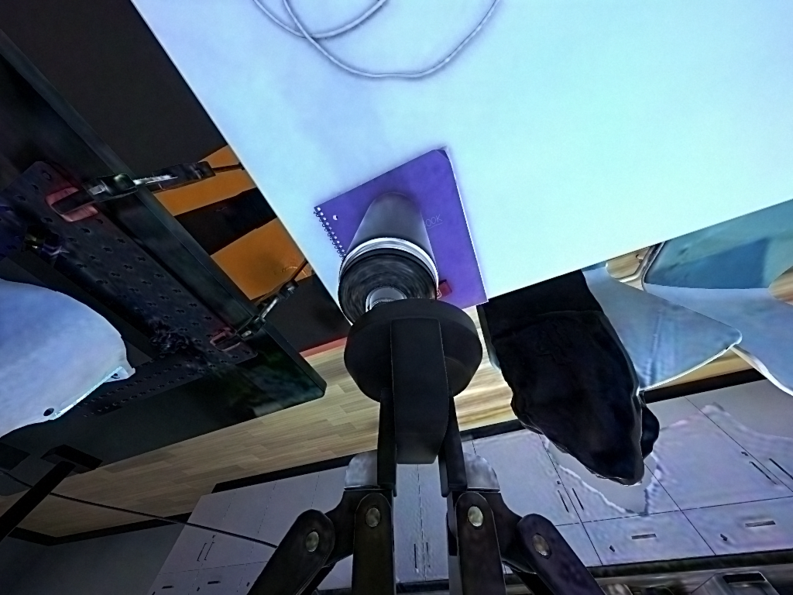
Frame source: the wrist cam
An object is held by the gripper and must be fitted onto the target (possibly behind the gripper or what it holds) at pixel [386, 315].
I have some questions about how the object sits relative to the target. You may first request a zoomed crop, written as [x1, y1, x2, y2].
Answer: [310, 260, 540, 490]
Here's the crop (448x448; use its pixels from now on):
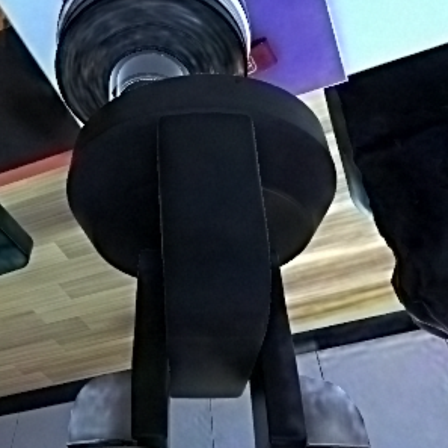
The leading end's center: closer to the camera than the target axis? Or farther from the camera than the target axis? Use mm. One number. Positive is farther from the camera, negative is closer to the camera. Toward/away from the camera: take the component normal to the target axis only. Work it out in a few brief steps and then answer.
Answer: Leading end at x=198, y=164, target at x=149, y=107
Gap along the axis ≈ 27.9 mm
Pushed straight on, it lands at x=195, y=109
Its miss has a component of 1.8 px farther from the camera
Scale that way ≈ 2.25 px/mm
Offset = 1.8 / 2.25 = 0.8 mm
So: 0.8
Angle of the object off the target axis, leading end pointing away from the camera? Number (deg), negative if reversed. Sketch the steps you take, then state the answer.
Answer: If it were straight, the object would be seen about 44° from end-on
It's seen about 53° from end-on
Its rear end leans 53 - 44 = 9° farther from the camera, so its leading end points closer to the camera
So: -9
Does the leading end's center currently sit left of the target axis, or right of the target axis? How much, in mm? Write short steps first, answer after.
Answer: Leading end at x=198, y=164, target at x=149, y=107
Gap along the axis ≈ 27.9 mm
Pushed straight on, it lands at x=195, y=109
Its miss has a component of 45.9 px right
Scale that way ≈ 2.8 px/mm
Offset = 45.9 / 2.8 = 16.4 mm
So: 16.4 mm right
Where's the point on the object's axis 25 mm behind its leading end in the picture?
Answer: x=203, y=241
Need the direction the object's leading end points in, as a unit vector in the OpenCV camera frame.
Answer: [-0.01, -0.67, 0.74]
